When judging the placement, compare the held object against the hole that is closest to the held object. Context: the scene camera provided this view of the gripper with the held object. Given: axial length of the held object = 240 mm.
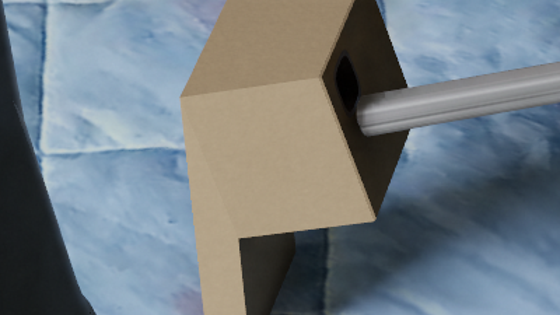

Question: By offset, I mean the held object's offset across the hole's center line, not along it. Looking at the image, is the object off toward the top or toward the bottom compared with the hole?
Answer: It's off toward the bottom of the image.

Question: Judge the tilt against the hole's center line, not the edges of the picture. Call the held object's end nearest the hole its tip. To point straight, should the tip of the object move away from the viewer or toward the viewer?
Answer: away

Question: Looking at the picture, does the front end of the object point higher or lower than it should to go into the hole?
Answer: lower

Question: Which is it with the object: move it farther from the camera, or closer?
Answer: Move it closer to the camera, 2 mm.

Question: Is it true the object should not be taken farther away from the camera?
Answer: Yes

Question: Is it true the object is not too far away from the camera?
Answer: No
